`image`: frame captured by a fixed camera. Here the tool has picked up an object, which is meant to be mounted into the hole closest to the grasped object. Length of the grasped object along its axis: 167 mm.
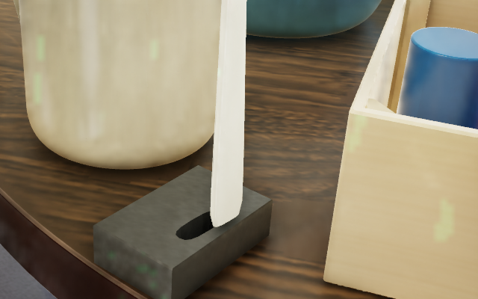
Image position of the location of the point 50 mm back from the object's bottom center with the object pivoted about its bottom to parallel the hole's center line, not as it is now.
(236,74)

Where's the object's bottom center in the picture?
(226,219)

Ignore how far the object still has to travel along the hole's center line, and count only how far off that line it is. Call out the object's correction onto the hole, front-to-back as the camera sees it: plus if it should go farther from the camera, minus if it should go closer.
-1 mm

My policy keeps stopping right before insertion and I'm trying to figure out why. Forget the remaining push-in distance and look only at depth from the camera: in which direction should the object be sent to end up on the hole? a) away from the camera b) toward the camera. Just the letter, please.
b

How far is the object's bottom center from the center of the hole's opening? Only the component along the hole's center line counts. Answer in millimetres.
2 mm

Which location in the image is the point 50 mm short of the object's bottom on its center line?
(231,68)

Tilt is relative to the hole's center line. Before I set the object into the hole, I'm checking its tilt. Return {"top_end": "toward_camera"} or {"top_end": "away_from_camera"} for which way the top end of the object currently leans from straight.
{"top_end": "away_from_camera"}

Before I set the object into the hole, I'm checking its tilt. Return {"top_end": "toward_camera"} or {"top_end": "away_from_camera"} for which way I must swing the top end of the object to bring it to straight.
{"top_end": "toward_camera"}

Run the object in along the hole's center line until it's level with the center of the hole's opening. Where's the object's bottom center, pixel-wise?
(225,224)

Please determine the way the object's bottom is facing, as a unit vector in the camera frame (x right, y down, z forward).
[-0.04, 0.91, 0.41]
